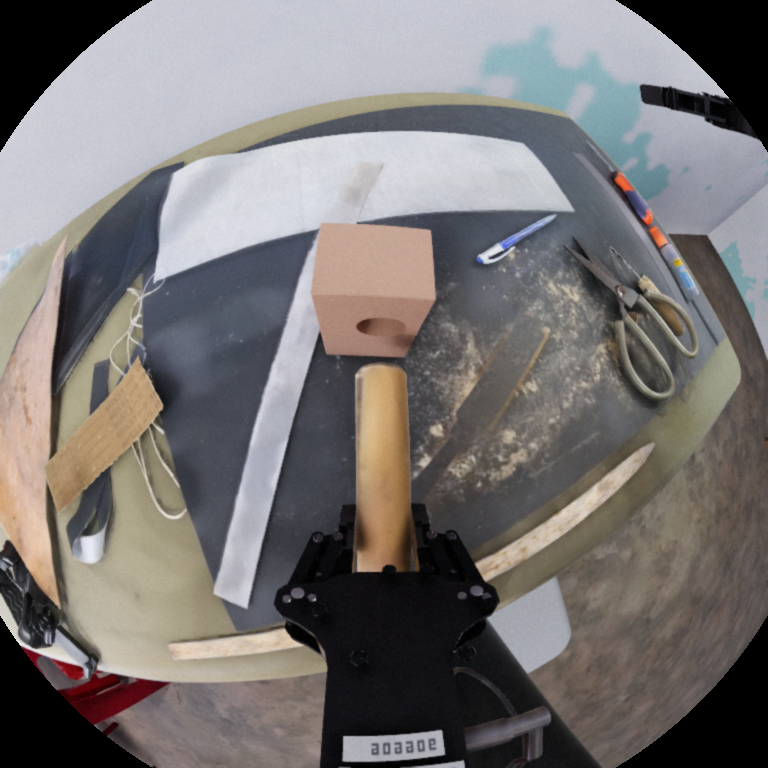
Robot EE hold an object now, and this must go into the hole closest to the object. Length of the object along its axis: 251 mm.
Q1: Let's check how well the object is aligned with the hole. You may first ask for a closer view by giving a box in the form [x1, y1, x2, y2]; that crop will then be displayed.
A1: [190, 250, 500, 560]
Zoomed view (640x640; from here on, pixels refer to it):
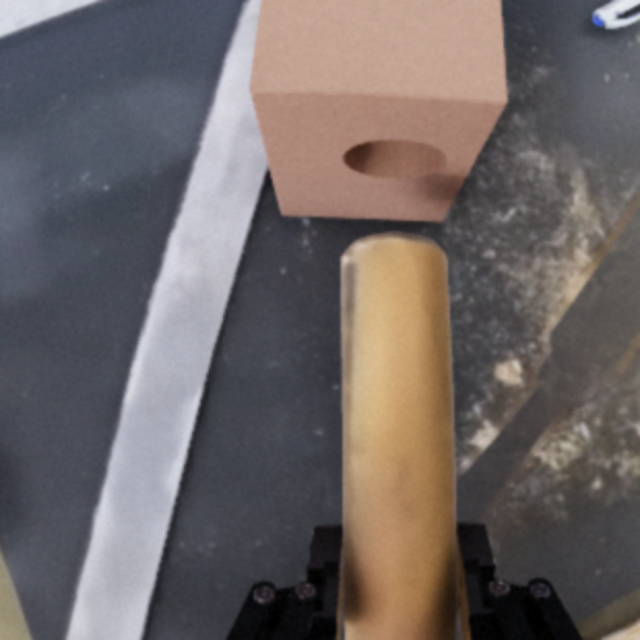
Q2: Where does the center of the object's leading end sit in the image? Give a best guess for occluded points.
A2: [394, 247]
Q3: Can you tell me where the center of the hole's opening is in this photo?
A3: [395, 160]
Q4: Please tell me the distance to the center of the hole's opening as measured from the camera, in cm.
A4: 20.3 cm
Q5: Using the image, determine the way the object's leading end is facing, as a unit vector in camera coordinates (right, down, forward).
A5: [-0.01, -0.94, 0.34]
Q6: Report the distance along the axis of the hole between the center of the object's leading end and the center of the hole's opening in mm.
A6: 28.7 mm
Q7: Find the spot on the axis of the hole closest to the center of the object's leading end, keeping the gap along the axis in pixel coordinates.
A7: [393, 247]
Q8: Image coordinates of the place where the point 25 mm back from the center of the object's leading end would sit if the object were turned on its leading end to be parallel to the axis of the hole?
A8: [392, 329]
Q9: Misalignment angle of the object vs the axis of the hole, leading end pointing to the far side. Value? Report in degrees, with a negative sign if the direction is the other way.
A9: +7.5
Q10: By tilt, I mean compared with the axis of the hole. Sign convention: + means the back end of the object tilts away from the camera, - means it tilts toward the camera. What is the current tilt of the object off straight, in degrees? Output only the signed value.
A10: -7.5
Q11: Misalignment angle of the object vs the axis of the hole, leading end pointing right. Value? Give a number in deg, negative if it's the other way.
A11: -1.5
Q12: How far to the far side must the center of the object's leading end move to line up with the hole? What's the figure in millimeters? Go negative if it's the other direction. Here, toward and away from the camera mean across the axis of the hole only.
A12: +0.1
